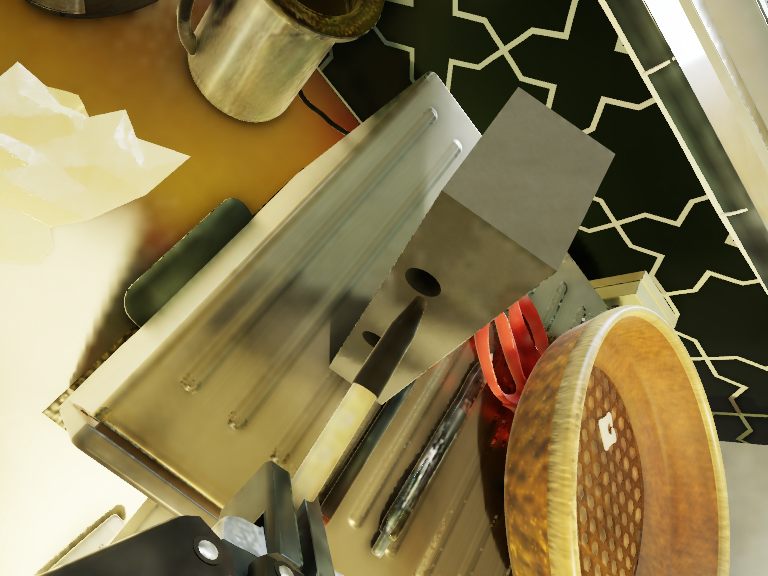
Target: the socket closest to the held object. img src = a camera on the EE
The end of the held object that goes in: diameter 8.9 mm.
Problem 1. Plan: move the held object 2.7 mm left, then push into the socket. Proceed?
Not yet. Swing the held object's rear end 8° toward the camera, pivoting on its leading end. Then make that move, and push it straight in.
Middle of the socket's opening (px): [422, 282]
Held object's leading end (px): [421, 299]
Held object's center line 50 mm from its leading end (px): [334, 439]
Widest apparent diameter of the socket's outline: 41 px
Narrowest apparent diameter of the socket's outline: 22 px
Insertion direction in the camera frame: [0.51, -0.71, 0.49]
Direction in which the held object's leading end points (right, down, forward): [0.52, -0.77, 0.37]
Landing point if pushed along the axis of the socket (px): [429, 287]
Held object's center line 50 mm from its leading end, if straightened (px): [332, 434]
